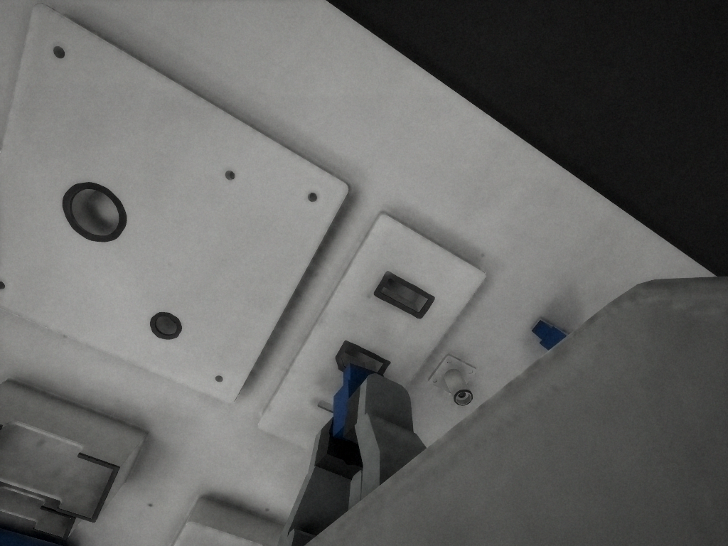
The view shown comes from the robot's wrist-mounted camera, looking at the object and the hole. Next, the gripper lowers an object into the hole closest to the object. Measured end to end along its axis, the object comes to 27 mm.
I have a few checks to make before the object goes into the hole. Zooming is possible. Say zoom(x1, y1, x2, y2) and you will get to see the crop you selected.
zoom(310, 330, 410, 430)
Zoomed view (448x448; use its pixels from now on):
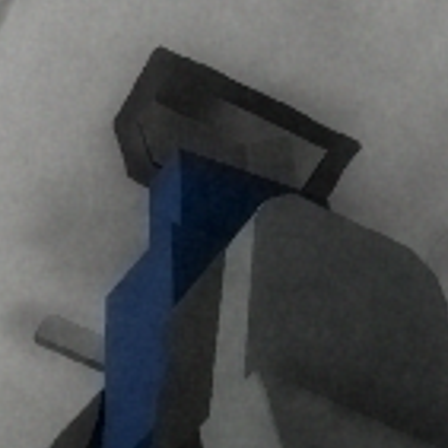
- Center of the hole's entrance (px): (225, 151)
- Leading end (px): (234, 197)
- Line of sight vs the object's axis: 52°
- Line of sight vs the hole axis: 34°
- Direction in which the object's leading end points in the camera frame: [-0.06, -0.55, 0.83]
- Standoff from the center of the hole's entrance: 3.9 mm
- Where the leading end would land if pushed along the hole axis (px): (233, 173)
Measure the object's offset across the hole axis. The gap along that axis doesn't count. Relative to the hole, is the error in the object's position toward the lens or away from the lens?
Away from the lens
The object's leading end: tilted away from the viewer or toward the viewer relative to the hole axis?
Toward
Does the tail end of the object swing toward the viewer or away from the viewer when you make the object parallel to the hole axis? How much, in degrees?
16° toward
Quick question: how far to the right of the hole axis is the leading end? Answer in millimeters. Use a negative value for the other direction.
+0.7
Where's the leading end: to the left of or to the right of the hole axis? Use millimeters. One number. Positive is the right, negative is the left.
+0.7
